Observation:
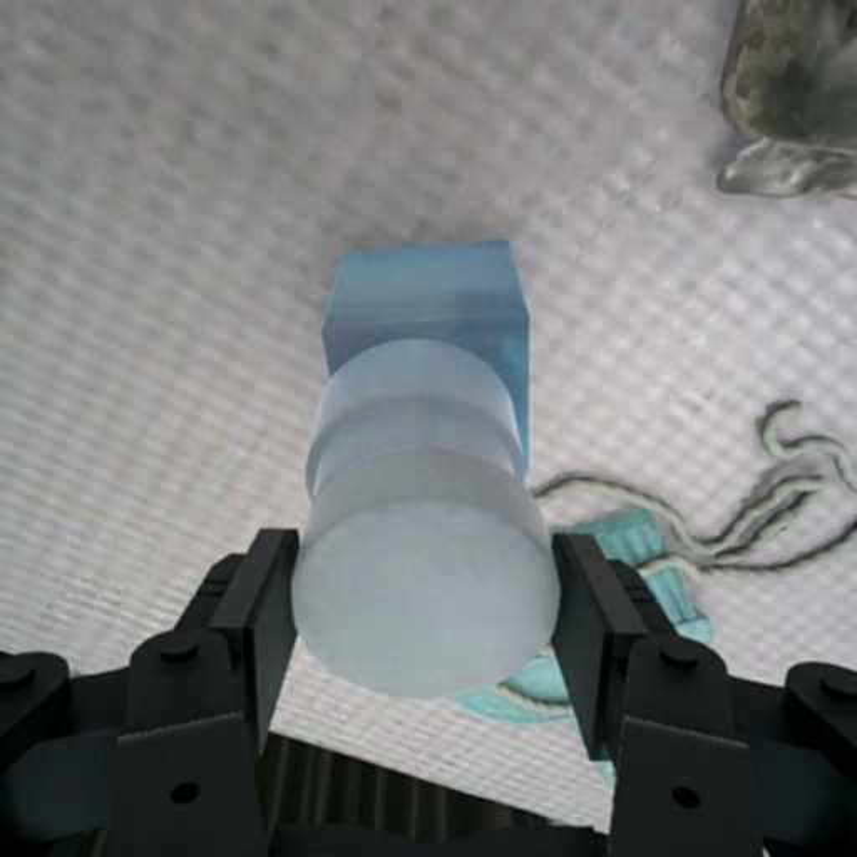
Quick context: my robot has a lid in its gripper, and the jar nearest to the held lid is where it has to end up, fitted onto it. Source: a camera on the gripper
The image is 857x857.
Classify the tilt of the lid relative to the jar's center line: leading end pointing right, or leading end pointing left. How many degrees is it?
1 deg right
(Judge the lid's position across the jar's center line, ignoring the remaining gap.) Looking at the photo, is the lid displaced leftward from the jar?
No
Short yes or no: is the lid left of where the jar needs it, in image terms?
No
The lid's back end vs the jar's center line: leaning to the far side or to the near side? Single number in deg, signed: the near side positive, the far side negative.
5
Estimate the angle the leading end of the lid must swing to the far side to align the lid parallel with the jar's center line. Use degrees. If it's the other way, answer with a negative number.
-5
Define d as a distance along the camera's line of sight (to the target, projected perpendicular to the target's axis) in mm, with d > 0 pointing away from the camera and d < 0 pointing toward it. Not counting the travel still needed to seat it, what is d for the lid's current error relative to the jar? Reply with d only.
1
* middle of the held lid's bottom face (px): (425, 547)
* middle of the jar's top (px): (415, 533)
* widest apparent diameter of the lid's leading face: 243 px
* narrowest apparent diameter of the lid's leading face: 188 px
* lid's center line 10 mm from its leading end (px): (425, 580)
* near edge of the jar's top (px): (414, 447)
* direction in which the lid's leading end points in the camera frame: [0.00, -0.50, 0.86]
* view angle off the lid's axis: 40 deg
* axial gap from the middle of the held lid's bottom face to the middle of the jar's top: 3 mm
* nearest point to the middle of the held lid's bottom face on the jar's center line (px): (415, 544)
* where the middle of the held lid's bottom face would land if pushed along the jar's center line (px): (425, 536)
